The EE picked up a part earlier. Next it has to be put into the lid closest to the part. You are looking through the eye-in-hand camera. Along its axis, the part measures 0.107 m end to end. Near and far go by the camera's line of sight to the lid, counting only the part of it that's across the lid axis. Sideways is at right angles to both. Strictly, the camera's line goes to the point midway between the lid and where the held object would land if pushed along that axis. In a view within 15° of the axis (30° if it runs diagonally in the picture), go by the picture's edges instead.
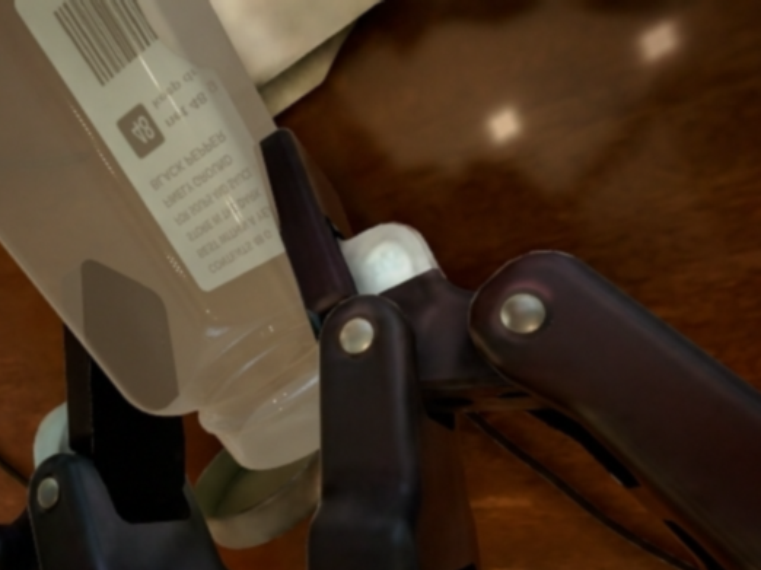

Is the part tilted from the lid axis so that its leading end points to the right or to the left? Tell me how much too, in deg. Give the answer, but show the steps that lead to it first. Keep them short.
Leading end at (304, 410)
50 mm back along its center line: (174, 207)
If it were straight, that would be at (173, 209)
The difference has a component of 0.8 px to the right
At about 5.26 px/mm, that's 0.8 / 5.26 = 0.2 mm
Its back end leans asin(0.2 / 50) = 0° that way
Answer: 0°
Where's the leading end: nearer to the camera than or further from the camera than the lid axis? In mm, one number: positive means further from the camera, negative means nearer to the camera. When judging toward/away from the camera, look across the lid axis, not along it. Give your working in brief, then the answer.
Leading end at (304, 410), lid at (261, 455)
Gap along the axis ≈ 12.2 mm
Pushed straight in, it lands at (331, 451)
Its miss has a component of 37.5 px nearer to the camera
Scale that way ≈ 1.72 px/mm
Offset = 37.5 / 1.72 = 21.8 mm
Answer: -21.8
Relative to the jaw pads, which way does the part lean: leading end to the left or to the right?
Left
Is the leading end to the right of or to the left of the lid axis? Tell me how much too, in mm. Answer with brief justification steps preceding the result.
Leading end at (304, 410), lid at (261, 455)
Gap along the axis ≈ 12.2 mm
Pushed straight in, it lands at (331, 451)
Its miss has a component of 59.5 px to the right
Scale that way ≈ 4.07 px/mm
Offset = 59.5 / 4.07 = 14.6 mm
Answer: Right, 14.6 mm
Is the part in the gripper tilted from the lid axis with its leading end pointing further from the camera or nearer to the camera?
Further
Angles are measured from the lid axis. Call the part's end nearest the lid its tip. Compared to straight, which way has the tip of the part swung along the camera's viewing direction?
Away from the camera
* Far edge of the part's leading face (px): (284, 388)
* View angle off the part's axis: 65°
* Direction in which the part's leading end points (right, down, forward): [0.47, 0.81, 0.35]
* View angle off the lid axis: 67°
